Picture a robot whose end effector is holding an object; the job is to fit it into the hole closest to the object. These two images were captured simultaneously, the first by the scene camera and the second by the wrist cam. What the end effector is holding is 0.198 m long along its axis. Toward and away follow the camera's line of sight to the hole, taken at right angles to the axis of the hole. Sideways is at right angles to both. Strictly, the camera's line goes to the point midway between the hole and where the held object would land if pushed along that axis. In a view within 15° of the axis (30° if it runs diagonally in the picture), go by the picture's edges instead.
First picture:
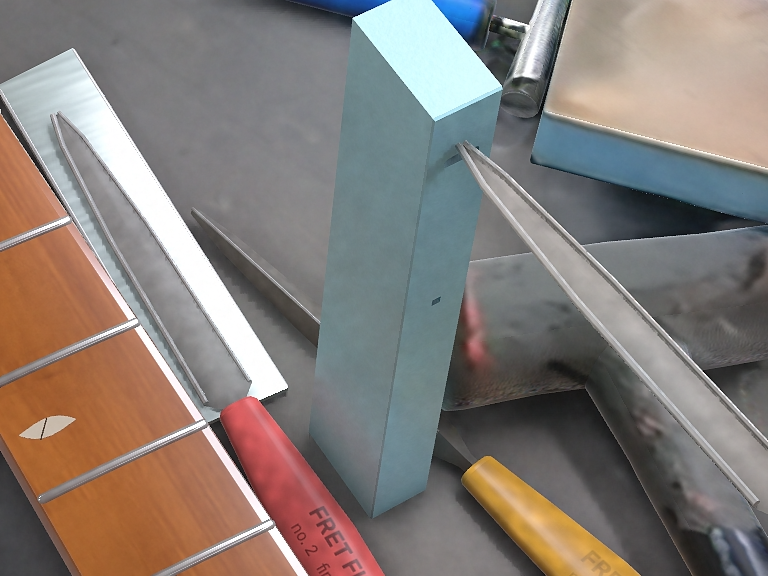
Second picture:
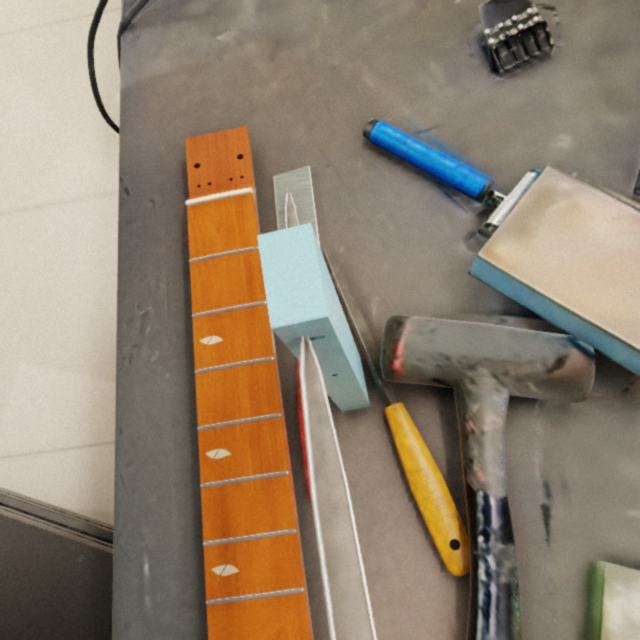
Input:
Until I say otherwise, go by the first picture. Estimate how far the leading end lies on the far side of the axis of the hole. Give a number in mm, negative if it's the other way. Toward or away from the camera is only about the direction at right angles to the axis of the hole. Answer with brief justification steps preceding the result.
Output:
The first picture: leading end at (460, 143), hole at (461, 155)
The second picture: leading end at (304, 336), hole at (311, 338)
Let g be the gap along the axis, d the offset away from the first picture's camera, and s the offset to the right in the first picture
s ≈ 1.3 mm
In the first picture it looks -1.9 mm out along the axis: 0.9 g + 0.45 d = -1.9
In the second picture it looks -1.9 mm across the axis (right is positive): 0.56 d + 0.83 s = -1.9
Solving: g = 0.5 mm, d = -5.3 mm
Answer: -5.3
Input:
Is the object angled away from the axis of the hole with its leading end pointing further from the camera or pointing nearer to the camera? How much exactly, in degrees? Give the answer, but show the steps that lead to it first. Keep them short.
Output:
If it were straight, the object would be seen about 63° from end-on
It's seen about 58° from end-on
Its tail end leans 63 - 58 = 5° nearer to the camera, so its leading end points further from the camera
Answer: Further, 5°
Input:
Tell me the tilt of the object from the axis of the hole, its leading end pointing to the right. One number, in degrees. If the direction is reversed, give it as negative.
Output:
-3
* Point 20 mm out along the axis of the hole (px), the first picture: (519, 228)
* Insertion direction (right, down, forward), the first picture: [-0.55, -0.72, 0.42]
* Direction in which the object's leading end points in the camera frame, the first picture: [-0.56, -0.66, 0.51]
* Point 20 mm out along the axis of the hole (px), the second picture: (322, 404)
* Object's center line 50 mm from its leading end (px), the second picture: (333, 518)
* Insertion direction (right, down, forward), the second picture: [-0.17, -0.93, 0.33]
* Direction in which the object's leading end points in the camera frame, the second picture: [-0.16, -0.89, 0.43]
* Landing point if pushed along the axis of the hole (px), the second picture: (304, 334)
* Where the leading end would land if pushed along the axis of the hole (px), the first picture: (459, 142)
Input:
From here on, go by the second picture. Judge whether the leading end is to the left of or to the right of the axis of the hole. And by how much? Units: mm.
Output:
Left, 2.0 mm
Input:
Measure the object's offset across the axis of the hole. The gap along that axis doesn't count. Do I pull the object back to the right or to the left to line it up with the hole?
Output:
right
